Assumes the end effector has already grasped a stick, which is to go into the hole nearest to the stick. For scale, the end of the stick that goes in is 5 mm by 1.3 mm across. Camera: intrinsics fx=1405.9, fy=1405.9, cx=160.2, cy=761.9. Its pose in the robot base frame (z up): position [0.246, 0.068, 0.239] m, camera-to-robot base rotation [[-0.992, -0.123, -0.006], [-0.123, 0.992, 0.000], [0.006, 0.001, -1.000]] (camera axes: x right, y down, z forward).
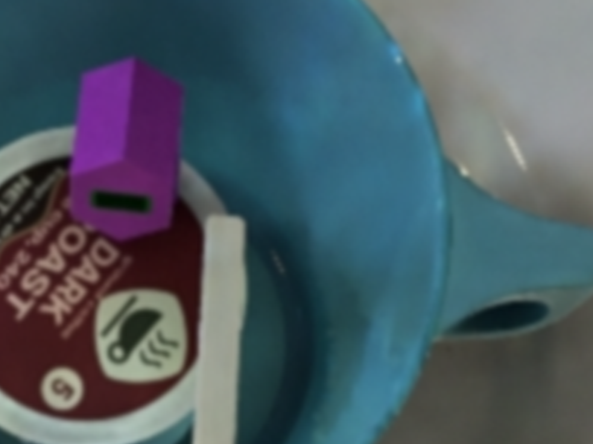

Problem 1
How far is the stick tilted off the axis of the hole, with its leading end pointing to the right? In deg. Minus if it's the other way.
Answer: -1
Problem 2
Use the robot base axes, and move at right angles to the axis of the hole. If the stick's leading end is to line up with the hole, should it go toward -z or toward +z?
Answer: -z
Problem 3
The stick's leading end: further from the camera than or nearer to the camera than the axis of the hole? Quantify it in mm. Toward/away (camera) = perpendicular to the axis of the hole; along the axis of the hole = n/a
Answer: 4.7 mm nearer
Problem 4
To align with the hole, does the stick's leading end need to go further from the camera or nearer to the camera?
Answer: further
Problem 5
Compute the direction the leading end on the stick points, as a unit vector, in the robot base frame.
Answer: [0.05, -0.95, -0.32]
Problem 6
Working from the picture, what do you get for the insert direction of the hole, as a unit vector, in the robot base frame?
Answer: [0.03, -0.94, -0.33]
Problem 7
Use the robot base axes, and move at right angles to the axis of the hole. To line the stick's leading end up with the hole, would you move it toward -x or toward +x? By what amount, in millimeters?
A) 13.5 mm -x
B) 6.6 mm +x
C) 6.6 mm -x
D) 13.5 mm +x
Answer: D
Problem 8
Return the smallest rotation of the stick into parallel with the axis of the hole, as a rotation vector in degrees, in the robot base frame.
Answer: [1, 0, -1]
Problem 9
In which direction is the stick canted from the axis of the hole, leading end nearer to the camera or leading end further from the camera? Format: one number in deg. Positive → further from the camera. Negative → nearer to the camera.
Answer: -1
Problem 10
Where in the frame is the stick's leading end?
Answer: (225, 219)
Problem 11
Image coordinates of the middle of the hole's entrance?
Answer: (120, 201)
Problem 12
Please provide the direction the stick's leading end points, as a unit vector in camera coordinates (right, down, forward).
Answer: [0.07, -0.95, 0.32]
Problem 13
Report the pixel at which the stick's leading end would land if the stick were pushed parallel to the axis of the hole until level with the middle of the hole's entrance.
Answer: (228, 187)
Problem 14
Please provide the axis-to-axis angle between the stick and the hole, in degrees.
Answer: 1
